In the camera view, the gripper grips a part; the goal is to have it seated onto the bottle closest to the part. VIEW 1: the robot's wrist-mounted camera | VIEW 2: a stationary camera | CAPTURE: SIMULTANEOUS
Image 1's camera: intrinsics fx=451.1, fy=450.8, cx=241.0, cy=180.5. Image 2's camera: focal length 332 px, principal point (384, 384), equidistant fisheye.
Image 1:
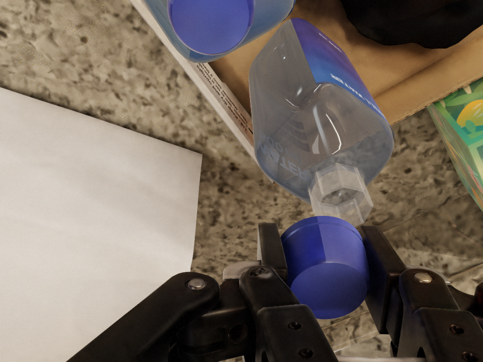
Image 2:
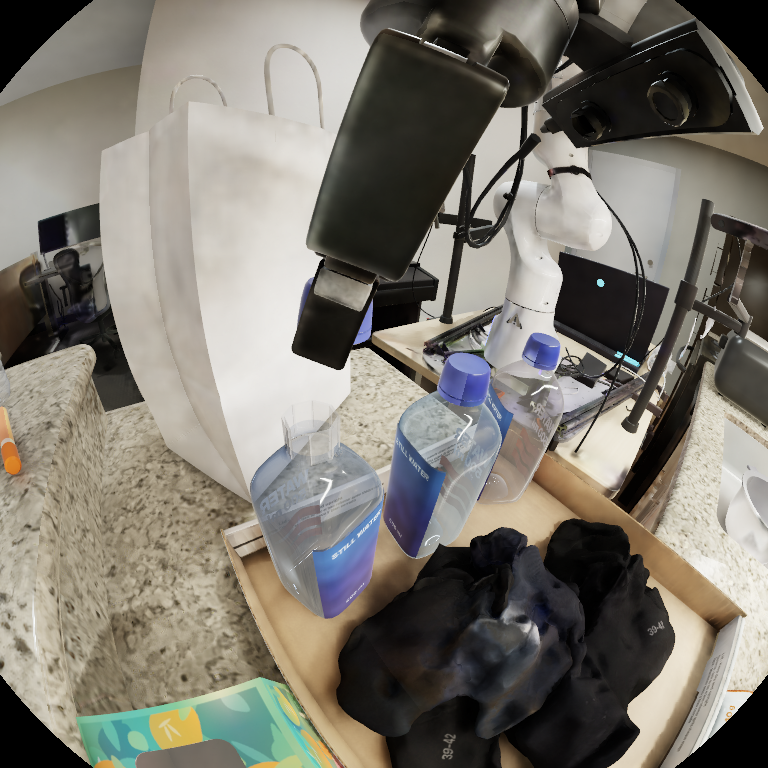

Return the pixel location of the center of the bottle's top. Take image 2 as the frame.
(310, 416)

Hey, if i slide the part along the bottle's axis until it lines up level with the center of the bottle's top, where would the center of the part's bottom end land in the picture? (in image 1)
(307, 194)

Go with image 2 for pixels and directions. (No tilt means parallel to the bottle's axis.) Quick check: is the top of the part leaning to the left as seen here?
No.

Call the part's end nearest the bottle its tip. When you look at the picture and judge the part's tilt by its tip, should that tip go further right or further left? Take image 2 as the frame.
The tip should go further right.

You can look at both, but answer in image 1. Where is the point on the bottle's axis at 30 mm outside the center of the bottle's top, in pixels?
(357, 257)

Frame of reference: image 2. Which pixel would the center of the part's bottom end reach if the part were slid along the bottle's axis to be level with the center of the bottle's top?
(332, 397)

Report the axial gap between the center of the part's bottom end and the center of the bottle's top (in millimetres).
33.9

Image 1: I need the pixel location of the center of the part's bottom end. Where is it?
(319, 249)

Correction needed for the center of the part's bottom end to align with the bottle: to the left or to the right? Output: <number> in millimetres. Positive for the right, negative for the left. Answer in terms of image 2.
-10.4

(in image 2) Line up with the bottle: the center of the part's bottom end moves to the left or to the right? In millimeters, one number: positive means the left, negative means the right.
10.4

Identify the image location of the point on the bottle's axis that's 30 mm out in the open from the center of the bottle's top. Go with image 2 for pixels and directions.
(308, 355)

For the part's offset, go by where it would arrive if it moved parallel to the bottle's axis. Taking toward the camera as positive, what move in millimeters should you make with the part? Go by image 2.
14.7 mm

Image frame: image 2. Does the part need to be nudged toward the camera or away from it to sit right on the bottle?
Toward it

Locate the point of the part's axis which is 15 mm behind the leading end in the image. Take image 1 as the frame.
(325, 278)

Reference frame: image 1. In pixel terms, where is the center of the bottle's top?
(343, 208)

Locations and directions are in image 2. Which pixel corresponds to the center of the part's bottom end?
(333, 331)
